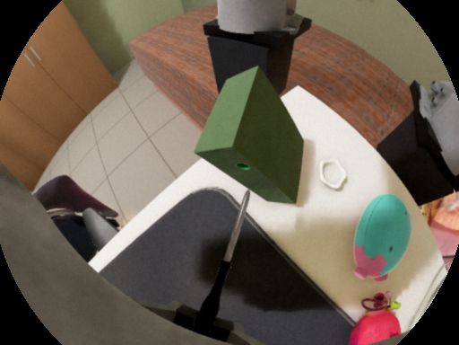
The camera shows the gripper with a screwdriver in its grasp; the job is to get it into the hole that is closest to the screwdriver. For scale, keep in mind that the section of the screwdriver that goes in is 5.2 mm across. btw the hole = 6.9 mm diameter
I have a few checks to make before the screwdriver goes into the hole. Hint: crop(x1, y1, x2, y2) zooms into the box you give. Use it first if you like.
crop(210, 130, 340, 260)
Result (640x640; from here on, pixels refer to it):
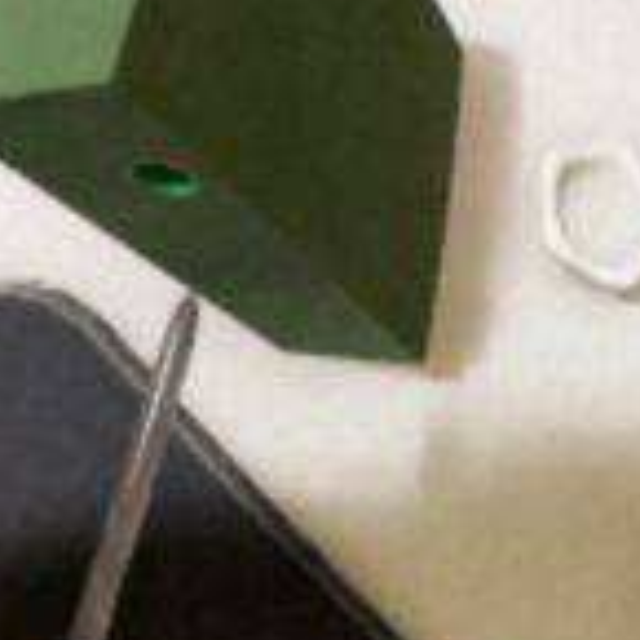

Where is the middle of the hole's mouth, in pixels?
(163, 179)

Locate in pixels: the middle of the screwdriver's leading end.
(193, 290)

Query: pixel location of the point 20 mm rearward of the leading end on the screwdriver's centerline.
(134, 487)

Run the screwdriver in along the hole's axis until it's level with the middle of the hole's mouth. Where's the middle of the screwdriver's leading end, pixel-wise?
(214, 206)

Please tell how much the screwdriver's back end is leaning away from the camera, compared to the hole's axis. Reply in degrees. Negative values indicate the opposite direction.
+1

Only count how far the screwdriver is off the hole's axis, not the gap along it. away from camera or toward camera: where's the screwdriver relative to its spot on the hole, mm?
away from camera, 3.5 mm

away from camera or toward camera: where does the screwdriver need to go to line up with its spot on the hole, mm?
toward camera, 3.5 mm

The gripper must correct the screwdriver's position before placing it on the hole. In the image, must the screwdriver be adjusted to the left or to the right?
To the left

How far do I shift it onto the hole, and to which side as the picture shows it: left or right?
5.7 mm to the left
